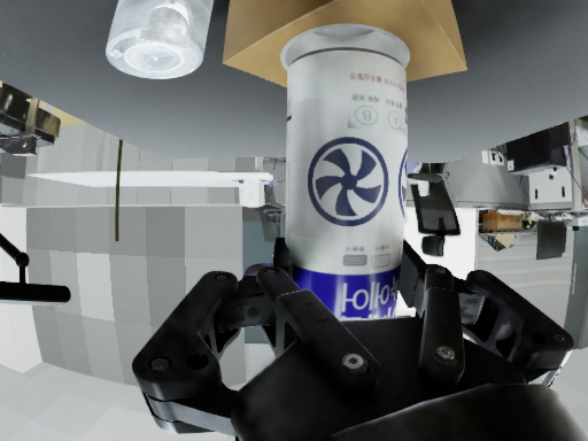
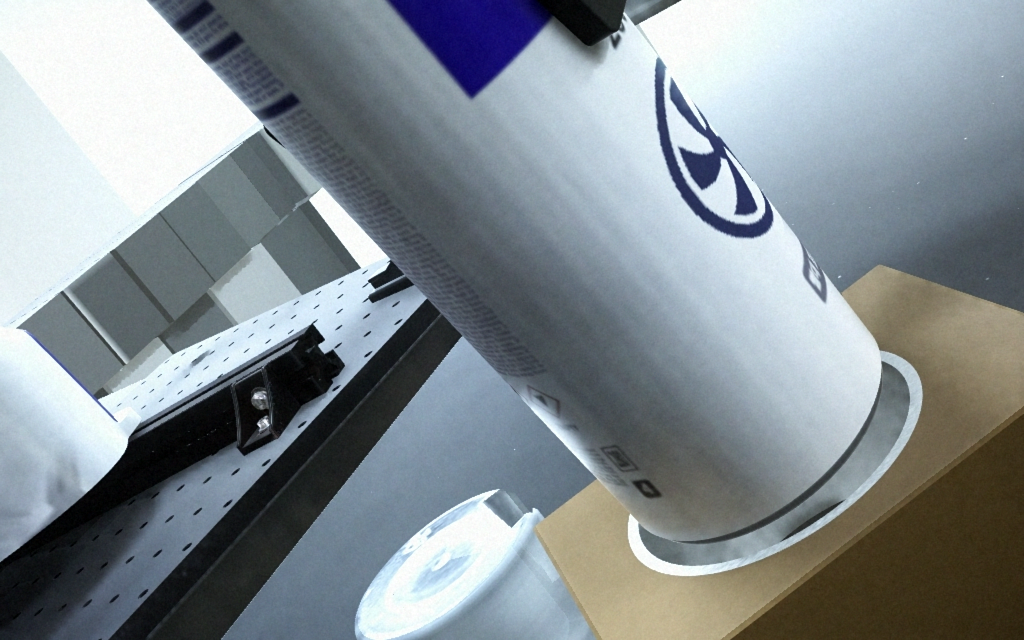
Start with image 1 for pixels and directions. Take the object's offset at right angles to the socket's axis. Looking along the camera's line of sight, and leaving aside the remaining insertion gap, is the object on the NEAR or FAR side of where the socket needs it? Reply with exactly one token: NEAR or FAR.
NEAR

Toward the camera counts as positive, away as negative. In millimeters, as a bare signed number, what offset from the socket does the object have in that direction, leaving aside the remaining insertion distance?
1

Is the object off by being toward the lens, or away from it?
Toward the lens, 1 mm.

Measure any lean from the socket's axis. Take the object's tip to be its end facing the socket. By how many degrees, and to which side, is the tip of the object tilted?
2° to the right

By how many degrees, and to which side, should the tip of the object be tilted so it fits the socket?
2° to the left

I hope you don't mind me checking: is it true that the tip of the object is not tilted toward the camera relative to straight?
No
